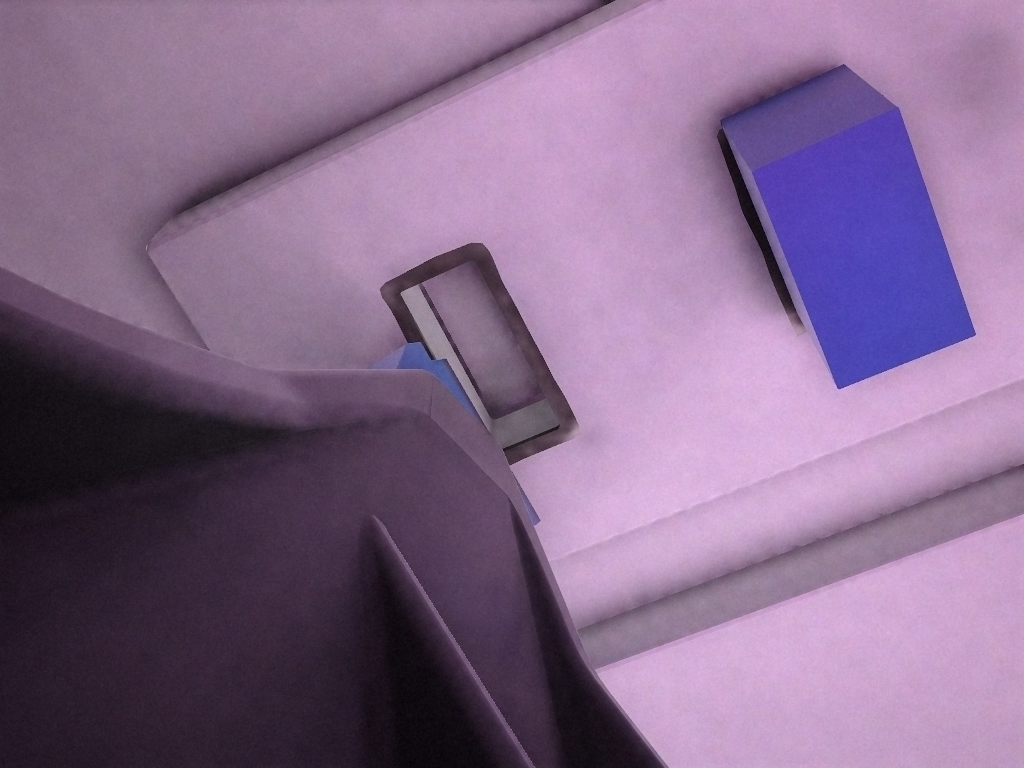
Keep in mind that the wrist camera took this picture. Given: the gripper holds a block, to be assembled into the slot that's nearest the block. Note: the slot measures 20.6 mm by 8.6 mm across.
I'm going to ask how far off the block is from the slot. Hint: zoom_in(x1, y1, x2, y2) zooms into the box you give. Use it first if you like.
zoom_in(190, 50, 770, 630)
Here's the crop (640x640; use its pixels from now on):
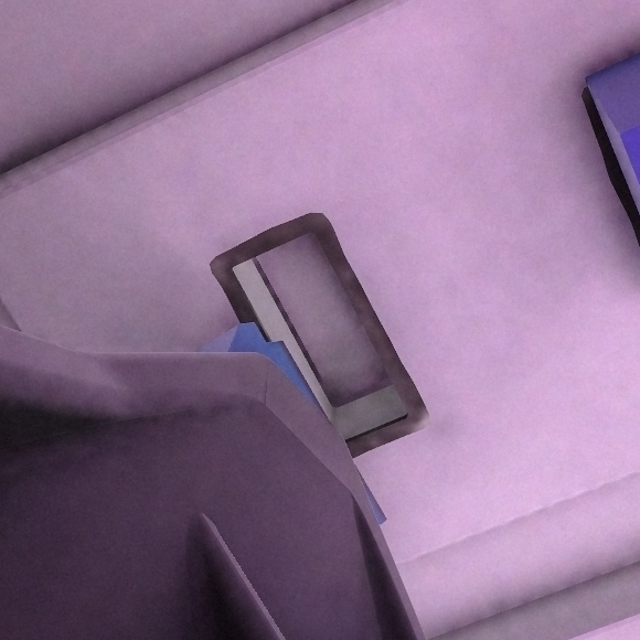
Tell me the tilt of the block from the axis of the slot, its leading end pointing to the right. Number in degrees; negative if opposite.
+17
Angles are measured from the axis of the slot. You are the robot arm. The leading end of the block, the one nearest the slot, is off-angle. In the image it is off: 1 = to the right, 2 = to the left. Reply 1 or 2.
1
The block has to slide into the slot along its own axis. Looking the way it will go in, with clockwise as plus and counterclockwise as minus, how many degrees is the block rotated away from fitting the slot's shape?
-9°
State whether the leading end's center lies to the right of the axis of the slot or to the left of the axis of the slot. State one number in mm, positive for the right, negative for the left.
-0.4
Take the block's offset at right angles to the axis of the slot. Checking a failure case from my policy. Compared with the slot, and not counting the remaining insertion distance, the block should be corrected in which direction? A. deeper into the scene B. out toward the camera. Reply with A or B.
B
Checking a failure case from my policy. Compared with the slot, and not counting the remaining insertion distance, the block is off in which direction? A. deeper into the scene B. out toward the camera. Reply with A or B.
A
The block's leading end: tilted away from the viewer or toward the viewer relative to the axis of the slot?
Away
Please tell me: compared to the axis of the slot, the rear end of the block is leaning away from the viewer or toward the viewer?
Toward
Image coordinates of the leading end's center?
[305, 446]
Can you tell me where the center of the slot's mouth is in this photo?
[321, 344]
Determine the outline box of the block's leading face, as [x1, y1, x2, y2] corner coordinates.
[224, 338, 387, 554]
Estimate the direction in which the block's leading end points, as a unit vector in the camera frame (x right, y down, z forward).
[0.27, -0.07, 0.96]
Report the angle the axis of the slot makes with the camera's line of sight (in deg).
24°
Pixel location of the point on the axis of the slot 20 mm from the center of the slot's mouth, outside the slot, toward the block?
[309, 450]
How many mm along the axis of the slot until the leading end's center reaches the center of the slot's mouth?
6.7 mm
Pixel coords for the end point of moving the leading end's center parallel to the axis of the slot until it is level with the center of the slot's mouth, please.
[309, 412]
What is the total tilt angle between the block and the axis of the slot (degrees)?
25°
